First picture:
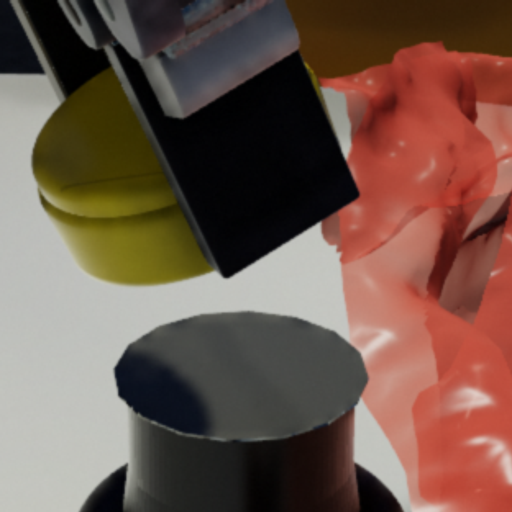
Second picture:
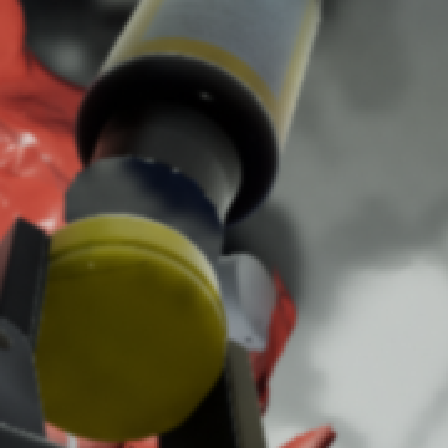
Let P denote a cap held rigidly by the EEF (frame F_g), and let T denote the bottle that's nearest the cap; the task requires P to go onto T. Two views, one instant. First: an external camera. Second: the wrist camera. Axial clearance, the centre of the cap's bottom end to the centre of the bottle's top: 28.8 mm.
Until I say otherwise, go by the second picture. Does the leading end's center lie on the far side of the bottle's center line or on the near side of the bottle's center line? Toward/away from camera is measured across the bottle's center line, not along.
near side
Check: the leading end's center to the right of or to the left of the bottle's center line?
right
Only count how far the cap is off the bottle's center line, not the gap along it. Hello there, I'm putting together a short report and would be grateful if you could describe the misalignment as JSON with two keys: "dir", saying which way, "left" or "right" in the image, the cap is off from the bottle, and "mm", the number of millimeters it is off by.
{"dir": "right", "mm": 1.7}
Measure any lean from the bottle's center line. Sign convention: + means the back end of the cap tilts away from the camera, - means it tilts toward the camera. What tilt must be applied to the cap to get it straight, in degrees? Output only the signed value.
+19
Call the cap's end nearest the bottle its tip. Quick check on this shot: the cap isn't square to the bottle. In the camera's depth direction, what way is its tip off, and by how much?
Away from the camera, 19°
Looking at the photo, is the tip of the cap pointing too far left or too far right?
It's pointing too far left.
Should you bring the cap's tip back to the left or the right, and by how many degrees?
The right, 11°
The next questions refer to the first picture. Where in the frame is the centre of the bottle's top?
[241, 373]
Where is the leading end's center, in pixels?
[204, 197]
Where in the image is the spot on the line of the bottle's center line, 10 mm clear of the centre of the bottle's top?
[240, 311]
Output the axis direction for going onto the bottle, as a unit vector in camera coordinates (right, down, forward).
[0.00, 0.85, 0.53]
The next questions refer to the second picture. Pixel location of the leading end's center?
[115, 308]
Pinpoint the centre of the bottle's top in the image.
[141, 225]
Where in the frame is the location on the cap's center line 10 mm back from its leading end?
[114, 338]
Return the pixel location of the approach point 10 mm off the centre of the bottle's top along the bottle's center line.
[128, 256]
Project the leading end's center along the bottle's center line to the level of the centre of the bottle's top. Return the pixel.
[155, 212]
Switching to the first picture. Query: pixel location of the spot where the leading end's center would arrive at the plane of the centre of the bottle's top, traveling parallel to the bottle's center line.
[206, 379]
